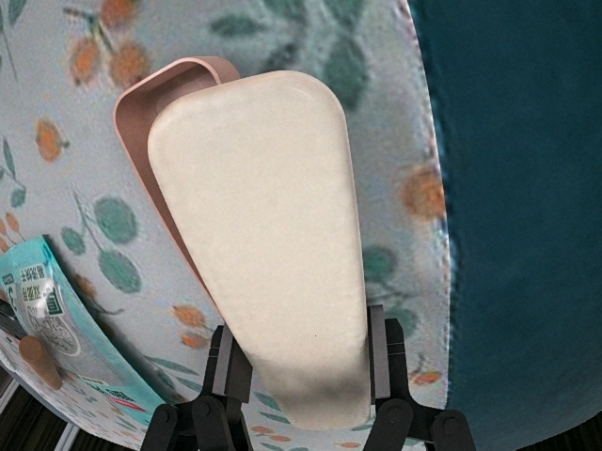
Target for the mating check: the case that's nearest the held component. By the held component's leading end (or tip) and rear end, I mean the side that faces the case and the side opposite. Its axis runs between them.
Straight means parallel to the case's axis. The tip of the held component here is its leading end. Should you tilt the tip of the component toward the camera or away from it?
away
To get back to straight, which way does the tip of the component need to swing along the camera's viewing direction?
Away from the camera
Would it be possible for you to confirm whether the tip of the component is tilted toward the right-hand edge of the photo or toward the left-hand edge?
It is tilted toward the left-hand edge.
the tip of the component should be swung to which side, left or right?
right
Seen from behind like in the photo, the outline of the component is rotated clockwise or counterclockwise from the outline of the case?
clockwise
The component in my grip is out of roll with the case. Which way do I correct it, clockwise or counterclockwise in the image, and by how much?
Counterclockwise, by 8°.
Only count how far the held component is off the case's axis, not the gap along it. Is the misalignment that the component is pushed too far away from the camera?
Yes
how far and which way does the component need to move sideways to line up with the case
21.9 mm left
